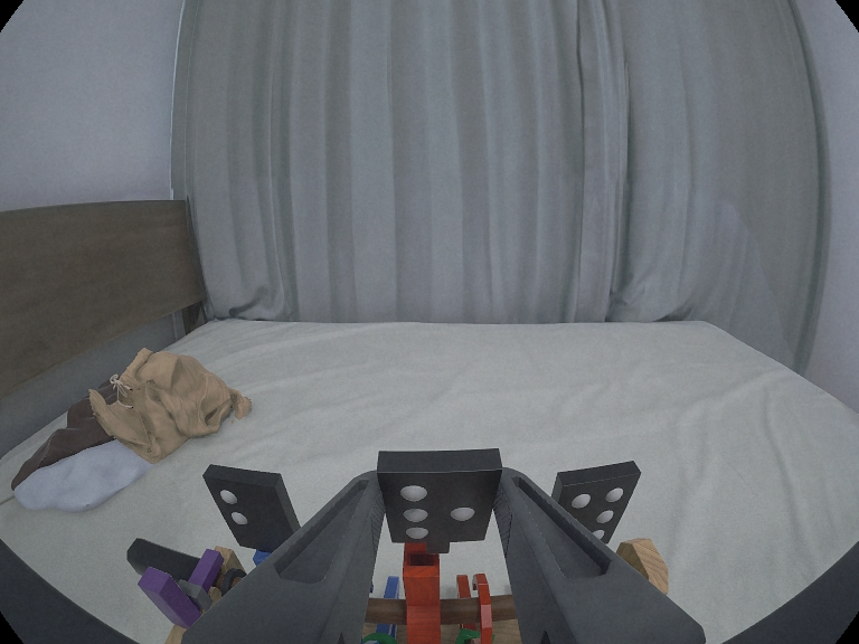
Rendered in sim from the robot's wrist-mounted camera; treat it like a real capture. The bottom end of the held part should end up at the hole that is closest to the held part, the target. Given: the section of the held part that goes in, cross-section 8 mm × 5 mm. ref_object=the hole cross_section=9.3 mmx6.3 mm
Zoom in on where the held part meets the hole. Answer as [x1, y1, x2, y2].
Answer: [370, 470, 510, 610]
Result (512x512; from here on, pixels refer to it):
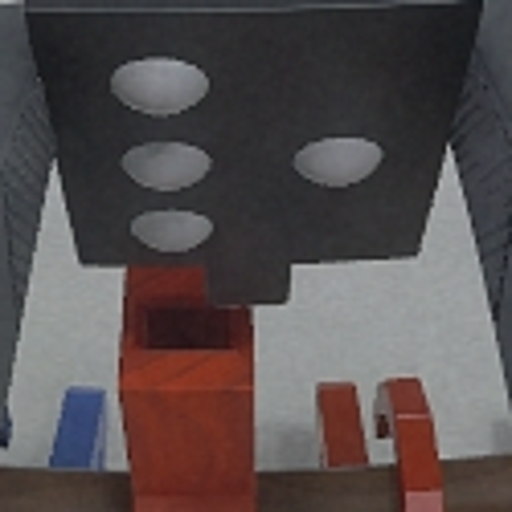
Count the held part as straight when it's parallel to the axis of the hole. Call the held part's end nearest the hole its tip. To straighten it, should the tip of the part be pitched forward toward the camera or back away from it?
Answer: The tip should be pitched forward toward the camera.
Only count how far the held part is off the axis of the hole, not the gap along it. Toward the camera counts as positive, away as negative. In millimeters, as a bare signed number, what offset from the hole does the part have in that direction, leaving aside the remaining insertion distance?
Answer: 4.2
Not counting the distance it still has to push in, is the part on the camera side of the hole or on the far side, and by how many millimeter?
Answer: On the camera side, 4.2 mm.
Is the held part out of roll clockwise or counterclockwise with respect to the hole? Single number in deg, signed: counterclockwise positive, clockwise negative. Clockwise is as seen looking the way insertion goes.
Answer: +1
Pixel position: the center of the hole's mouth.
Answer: (187, 323)
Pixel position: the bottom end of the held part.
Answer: (246, 293)
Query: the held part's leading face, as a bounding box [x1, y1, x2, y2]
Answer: [210, 275, 283, 311]
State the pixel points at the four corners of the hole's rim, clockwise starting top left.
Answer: (141, 298), (234, 298), (235, 348), (138, 348)
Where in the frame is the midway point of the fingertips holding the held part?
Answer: (250, 63)
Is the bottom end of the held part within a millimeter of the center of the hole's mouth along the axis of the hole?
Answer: No
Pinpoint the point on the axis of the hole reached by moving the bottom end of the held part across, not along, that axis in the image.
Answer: (183, 264)
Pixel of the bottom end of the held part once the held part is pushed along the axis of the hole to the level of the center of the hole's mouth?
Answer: (247, 351)
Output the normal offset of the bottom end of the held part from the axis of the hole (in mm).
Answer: 7.5 mm
